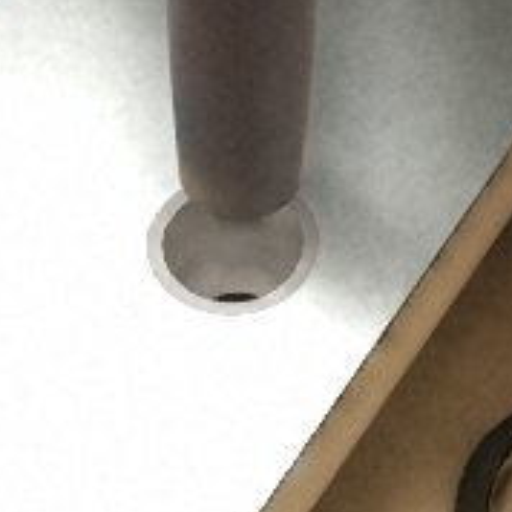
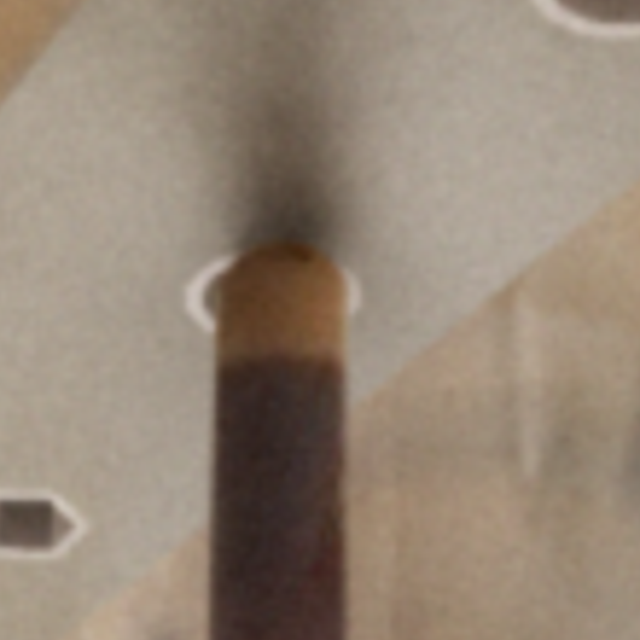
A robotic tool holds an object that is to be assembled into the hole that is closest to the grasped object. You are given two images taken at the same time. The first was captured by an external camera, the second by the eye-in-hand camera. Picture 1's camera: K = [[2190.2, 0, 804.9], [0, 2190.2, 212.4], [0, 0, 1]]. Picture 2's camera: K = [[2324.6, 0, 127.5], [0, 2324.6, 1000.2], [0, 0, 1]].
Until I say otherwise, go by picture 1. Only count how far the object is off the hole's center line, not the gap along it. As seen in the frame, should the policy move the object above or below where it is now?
Below

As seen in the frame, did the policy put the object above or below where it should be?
Above

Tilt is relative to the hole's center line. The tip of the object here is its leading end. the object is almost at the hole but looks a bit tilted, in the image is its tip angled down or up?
its tip is angled down.
